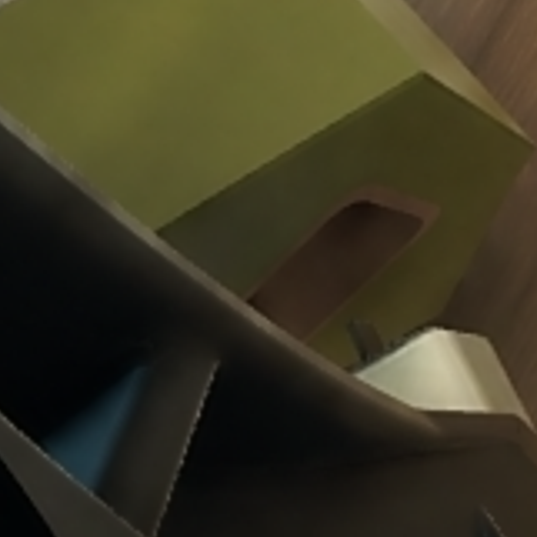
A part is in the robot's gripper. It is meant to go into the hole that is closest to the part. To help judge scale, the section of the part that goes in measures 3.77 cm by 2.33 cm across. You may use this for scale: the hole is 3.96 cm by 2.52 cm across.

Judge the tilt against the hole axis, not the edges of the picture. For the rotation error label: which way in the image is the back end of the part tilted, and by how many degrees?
Left, 9°
